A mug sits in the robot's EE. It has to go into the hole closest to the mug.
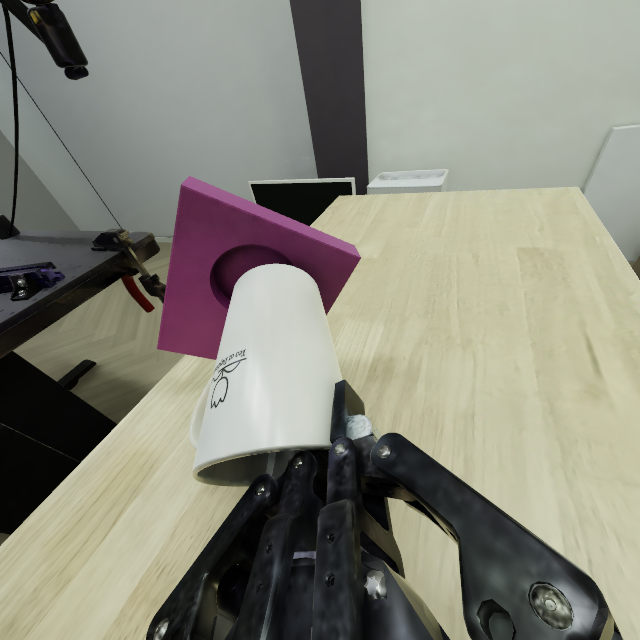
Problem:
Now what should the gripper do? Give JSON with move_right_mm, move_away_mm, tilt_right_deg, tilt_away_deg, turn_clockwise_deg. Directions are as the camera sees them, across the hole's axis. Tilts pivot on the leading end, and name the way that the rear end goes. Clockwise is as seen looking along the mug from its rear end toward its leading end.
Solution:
{"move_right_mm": -17.7, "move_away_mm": -2.2, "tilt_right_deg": 1, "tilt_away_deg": -11, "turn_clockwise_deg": 0}
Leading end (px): (277, 294)
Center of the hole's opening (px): (256, 285)
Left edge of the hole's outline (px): (210, 283)
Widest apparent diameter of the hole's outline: 90 px
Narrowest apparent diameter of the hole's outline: 74 px
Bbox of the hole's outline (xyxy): [209, 244, 299, 318]
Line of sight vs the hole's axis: 33°
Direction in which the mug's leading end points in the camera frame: [-0.10, -0.78, 0.62]
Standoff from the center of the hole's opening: 9.5 mm
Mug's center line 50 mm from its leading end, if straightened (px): (279, 337)
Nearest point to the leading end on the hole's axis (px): (255, 291)
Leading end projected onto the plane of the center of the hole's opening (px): (277, 288)
